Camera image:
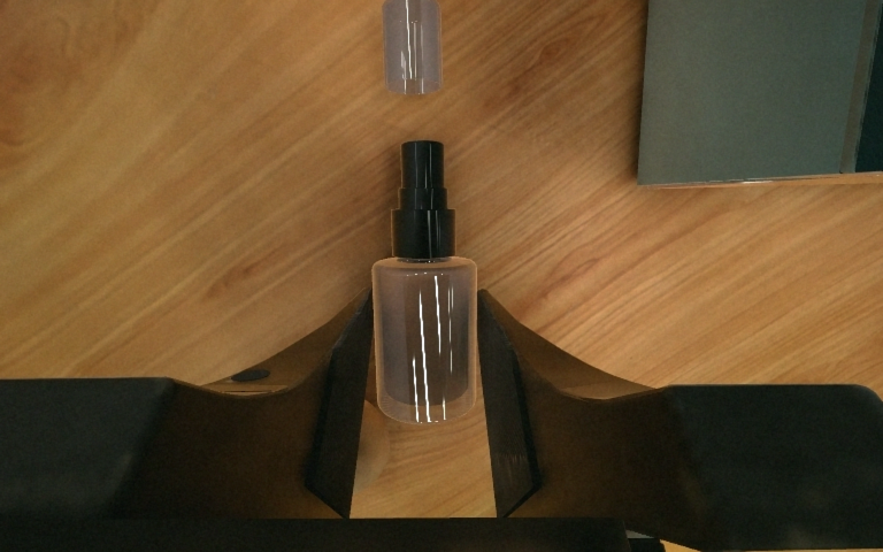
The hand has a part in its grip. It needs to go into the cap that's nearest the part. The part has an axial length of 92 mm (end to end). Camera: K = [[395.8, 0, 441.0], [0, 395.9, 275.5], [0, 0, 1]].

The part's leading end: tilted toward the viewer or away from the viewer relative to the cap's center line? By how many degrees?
away, 1°
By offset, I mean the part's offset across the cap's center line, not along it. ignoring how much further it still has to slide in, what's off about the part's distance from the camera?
it's too close
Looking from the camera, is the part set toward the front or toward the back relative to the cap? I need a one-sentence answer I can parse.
It is set toward the front.
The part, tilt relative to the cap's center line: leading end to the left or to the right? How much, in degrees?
right, 1°
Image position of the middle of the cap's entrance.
x=413, y=87
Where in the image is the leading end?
x=422, y=143
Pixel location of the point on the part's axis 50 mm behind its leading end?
x=425, y=289
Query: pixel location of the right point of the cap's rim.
x=440, y=87
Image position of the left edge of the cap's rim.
x=386, y=87
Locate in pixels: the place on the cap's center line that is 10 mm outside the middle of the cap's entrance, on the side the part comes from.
x=414, y=119
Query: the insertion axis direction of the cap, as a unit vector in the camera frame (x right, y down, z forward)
[-0.02, -0.98, -0.19]
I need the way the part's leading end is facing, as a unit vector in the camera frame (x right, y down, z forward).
[-0.01, -0.99, -0.17]
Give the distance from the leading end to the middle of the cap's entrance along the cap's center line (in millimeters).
18 mm
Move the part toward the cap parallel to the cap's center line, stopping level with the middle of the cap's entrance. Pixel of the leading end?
x=420, y=84
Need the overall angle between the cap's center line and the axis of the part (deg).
1°
